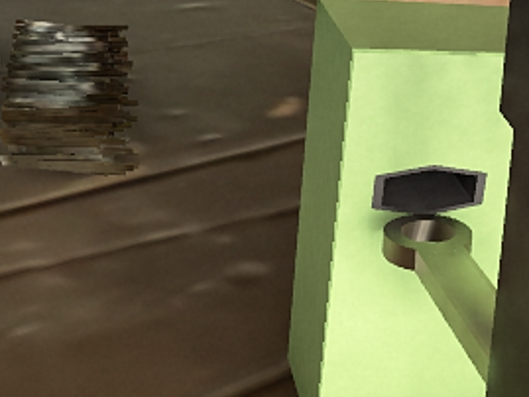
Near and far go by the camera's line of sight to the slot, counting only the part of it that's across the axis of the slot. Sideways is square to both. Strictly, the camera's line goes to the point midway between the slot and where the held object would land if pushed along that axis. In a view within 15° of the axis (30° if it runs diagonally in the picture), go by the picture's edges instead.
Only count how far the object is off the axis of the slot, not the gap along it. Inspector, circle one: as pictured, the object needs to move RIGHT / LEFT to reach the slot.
Right
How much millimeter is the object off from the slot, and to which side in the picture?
6.0 mm to the left
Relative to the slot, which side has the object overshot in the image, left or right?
Left
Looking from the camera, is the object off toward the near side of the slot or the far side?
Far side
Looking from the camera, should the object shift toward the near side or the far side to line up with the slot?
Near side
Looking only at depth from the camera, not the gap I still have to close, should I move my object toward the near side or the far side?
Toward the near side.
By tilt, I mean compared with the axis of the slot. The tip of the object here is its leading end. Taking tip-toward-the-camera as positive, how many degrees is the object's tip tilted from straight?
-4.9 degrees
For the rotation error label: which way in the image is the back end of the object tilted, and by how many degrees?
Right, 2.5°
